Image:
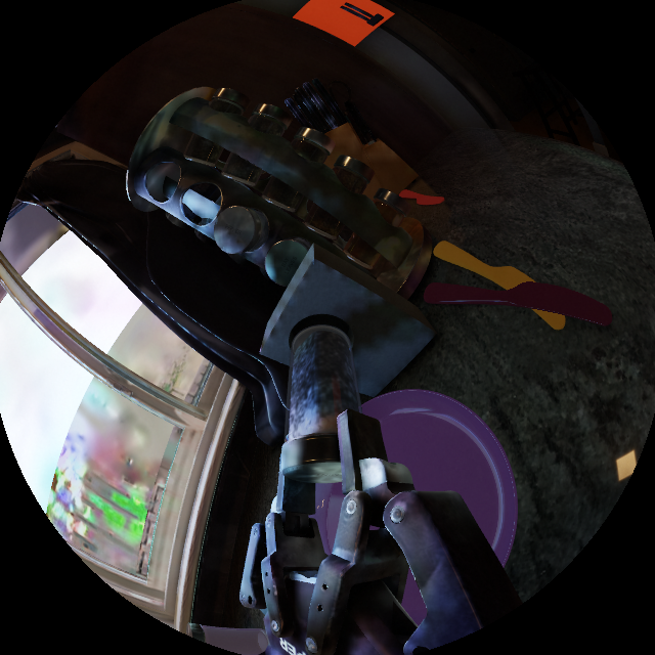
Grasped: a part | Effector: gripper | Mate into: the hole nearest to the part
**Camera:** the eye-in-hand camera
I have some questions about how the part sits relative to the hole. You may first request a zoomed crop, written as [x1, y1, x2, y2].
[210, 220, 440, 450]
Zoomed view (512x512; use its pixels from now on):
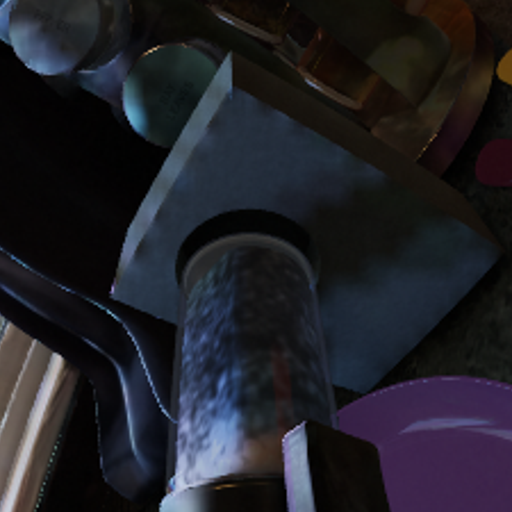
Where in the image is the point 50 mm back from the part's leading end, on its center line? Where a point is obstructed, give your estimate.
(253, 411)
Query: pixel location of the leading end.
(247, 279)
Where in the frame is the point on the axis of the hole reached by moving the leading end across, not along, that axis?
(248, 279)
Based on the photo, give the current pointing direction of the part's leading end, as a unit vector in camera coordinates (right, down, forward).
[-0.05, -0.63, 0.77]
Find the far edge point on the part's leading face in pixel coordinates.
(250, 321)
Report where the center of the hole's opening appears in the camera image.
(248, 272)
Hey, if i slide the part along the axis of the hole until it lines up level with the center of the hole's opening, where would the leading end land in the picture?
(247, 271)
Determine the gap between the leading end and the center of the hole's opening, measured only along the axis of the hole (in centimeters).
0.43 cm
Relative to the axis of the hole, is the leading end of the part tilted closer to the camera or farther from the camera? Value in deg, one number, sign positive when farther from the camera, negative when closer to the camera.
-5.9
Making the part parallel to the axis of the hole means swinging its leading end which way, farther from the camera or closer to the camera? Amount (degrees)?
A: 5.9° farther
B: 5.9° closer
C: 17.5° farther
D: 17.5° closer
A
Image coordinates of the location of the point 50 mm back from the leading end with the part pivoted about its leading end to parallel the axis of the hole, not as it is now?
(256, 400)
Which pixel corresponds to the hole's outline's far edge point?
(251, 325)
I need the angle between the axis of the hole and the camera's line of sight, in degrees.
37.2°
